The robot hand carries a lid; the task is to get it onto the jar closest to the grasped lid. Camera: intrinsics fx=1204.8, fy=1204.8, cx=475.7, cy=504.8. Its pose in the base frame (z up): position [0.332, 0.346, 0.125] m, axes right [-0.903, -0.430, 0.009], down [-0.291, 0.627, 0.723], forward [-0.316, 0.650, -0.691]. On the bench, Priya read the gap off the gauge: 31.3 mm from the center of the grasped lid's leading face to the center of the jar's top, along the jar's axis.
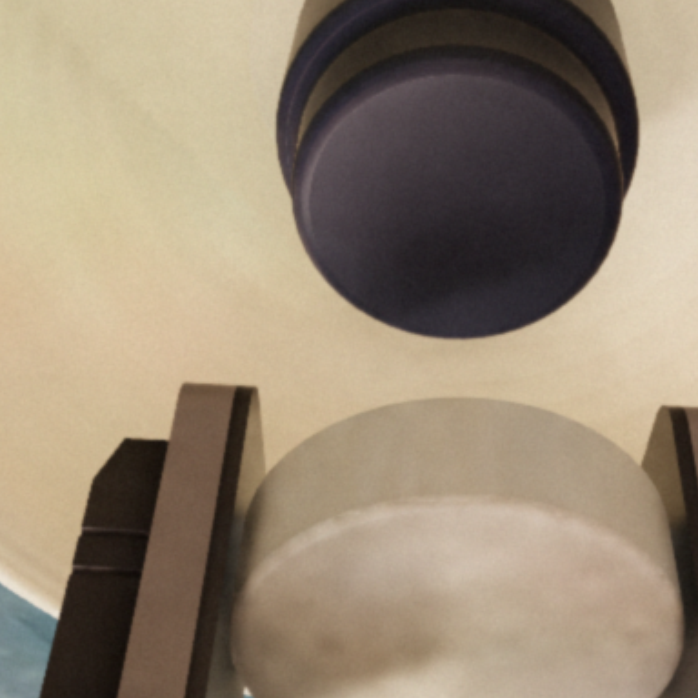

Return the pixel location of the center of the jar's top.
[457, 215]
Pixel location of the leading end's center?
[456, 550]
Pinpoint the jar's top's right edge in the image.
[623, 216]
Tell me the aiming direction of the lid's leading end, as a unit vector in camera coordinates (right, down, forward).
[-0.02, -0.73, 0.68]
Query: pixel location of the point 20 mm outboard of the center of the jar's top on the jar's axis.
[457, 337]
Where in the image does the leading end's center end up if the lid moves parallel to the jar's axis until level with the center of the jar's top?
[457, 342]
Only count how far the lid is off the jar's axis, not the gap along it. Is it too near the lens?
No
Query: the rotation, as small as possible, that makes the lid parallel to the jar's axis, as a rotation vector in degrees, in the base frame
[0, 1, 0]
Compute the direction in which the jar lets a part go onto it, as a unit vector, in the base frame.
[0.00, 0.00, -1.00]
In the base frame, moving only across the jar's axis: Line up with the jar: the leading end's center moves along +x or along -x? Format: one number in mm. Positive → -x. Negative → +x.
-7
